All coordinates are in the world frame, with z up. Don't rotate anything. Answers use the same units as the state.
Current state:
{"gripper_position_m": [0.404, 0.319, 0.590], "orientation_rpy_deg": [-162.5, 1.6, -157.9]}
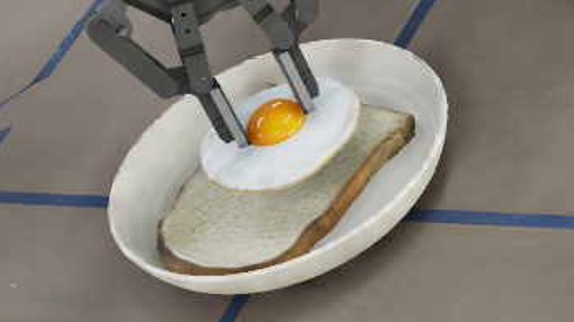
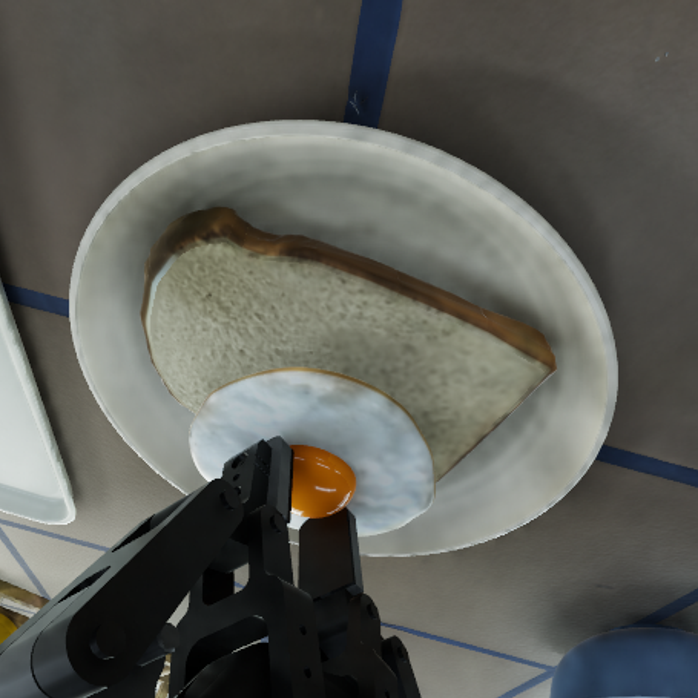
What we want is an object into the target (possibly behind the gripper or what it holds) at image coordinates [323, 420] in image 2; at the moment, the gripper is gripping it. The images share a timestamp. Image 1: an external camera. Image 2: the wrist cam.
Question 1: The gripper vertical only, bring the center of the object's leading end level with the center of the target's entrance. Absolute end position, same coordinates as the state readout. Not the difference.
[0.404, 0.319, 0.577]
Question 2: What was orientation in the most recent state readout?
[-162.5, 1.6, -157.9]
